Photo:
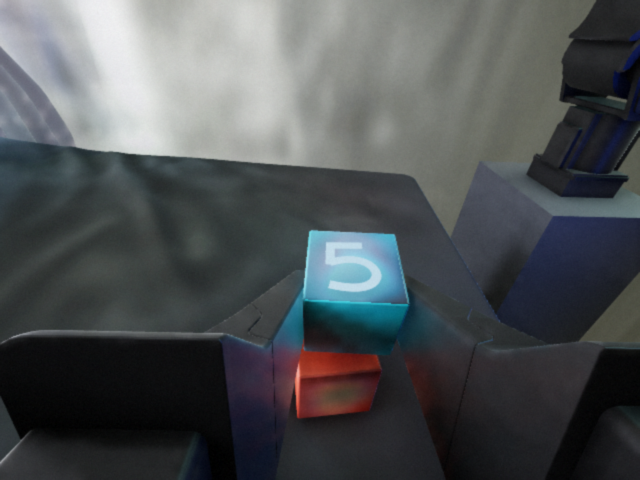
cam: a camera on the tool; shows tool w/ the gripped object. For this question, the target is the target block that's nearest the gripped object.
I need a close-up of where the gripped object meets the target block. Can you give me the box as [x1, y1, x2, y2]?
[220, 170, 470, 420]
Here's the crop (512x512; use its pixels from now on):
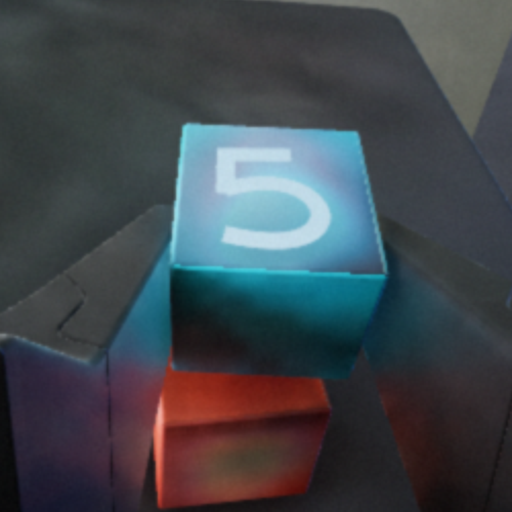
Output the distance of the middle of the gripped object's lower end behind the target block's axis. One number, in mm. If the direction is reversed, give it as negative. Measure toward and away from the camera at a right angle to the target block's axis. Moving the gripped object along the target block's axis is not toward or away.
3.7
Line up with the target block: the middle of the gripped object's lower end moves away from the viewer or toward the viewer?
Toward
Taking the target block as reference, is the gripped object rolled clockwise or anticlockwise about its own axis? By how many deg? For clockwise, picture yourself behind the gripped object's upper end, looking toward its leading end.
Clockwise, 9°
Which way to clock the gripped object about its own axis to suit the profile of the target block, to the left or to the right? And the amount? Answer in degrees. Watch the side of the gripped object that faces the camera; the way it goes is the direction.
Right, 9°
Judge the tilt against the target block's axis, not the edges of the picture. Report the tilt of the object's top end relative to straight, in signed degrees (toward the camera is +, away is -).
+8°
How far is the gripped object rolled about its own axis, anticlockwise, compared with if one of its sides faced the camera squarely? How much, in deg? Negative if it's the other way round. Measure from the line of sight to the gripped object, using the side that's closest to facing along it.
9
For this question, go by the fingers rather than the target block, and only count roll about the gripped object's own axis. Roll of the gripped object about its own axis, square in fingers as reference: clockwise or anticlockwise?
Clockwise
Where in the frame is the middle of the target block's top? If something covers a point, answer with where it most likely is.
(234, 344)
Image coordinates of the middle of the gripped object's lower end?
(258, 300)
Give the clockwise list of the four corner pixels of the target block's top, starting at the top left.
(149, 287), (292, 279), (335, 411), (160, 426)
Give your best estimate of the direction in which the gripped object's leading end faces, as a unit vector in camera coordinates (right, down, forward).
[-0.03, 0.73, 0.68]
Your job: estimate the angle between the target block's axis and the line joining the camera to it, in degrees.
37°
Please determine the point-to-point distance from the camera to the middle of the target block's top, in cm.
12.4 cm
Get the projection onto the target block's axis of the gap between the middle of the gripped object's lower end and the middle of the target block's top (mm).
9.0 mm
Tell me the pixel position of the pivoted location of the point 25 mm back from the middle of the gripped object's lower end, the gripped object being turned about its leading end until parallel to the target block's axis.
(275, 196)
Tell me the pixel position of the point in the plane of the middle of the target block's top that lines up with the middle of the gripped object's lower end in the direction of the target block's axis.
(252, 331)
